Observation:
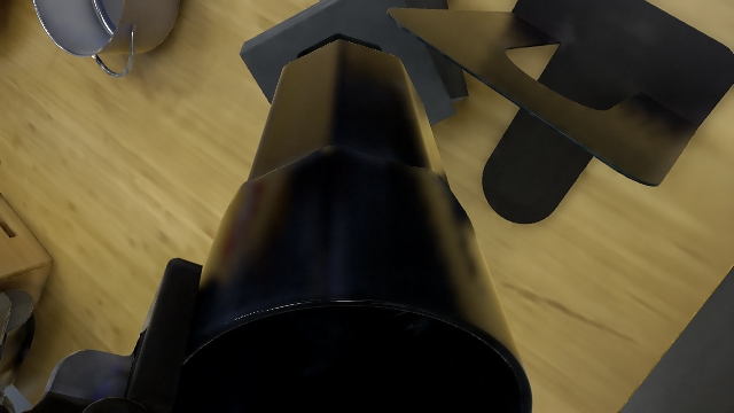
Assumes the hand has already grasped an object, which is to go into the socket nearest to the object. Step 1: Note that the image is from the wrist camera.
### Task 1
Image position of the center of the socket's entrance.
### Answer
(342, 89)
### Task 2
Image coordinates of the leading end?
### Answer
(346, 109)
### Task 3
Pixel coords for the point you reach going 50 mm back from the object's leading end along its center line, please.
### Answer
(346, 193)
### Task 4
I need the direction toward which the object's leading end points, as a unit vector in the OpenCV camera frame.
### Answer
[-0.02, -0.63, 0.78]
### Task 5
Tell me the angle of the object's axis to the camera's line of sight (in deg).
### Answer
30 degrees
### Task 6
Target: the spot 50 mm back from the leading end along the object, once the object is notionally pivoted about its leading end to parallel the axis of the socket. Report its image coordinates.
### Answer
(351, 169)
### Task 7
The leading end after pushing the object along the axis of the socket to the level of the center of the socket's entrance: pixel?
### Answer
(339, 37)
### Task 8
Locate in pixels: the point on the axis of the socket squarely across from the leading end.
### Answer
(349, 177)
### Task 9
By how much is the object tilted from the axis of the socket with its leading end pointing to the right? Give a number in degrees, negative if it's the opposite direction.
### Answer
+3
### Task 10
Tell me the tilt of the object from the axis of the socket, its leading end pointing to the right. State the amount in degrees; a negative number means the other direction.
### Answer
+3
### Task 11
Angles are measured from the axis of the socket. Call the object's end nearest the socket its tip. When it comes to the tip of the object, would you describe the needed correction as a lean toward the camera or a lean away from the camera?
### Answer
Away
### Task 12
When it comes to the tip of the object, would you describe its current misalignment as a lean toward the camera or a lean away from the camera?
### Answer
Toward
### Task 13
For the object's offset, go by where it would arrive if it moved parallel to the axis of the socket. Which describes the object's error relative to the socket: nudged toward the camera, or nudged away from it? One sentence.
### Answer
It's nudged toward the camera.
